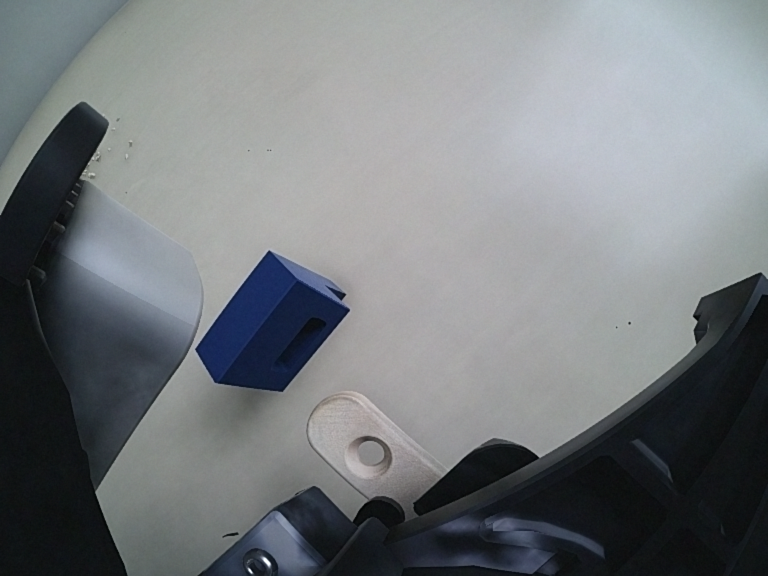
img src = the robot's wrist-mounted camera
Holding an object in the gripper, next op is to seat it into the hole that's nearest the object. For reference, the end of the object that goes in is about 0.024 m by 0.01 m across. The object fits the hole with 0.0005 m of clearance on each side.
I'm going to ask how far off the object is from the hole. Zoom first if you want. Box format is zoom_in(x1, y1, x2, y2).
zoom_in(190, 200, 490, 500)
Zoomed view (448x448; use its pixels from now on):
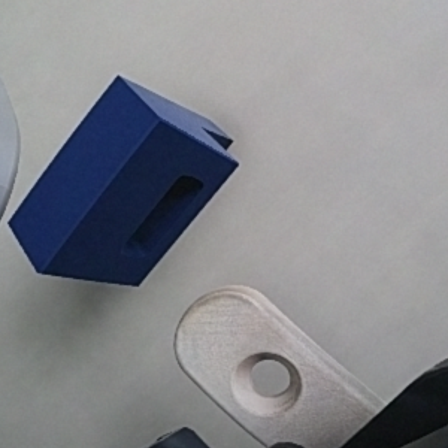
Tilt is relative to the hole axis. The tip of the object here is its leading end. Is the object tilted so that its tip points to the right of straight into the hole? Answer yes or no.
no
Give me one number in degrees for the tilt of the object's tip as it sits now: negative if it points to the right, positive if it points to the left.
+3.4°
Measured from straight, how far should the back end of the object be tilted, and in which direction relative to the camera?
17.7°, toward the camera
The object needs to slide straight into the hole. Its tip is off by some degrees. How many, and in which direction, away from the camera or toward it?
17.7 degrees, toward the camera.
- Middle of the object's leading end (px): (192, 303)
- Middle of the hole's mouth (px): (162, 218)
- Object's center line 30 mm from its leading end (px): (292, 397)
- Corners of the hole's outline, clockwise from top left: (182, 172), (206, 183), (144, 259), (116, 254)
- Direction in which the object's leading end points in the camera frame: [-0.72, -0.67, 0.17]
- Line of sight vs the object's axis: 85.5°
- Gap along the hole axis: 20.9 mm
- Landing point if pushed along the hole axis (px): (139, 240)
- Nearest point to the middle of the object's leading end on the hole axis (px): (217, 280)
